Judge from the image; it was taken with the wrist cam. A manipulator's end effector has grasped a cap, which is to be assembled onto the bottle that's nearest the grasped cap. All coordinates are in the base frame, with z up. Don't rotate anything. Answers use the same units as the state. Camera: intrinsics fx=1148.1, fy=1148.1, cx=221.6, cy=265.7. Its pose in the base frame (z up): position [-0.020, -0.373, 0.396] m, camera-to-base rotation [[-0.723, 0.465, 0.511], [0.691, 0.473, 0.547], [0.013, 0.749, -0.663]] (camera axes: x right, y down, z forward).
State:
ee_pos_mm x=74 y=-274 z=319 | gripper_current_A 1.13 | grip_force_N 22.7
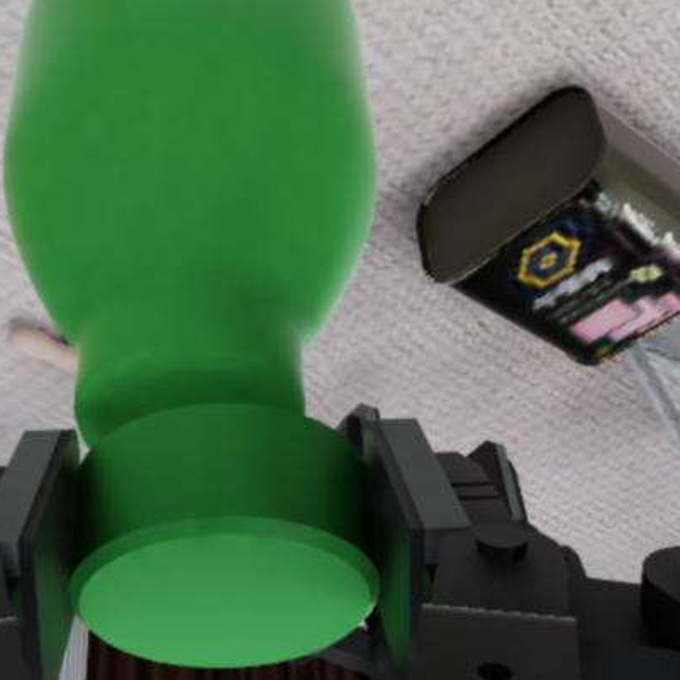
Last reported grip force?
22.7 N

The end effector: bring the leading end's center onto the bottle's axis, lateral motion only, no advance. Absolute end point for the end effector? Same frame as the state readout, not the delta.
x=78 y=-276 z=319

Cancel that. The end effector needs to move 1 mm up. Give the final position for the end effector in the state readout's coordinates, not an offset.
x=74 y=-274 z=320
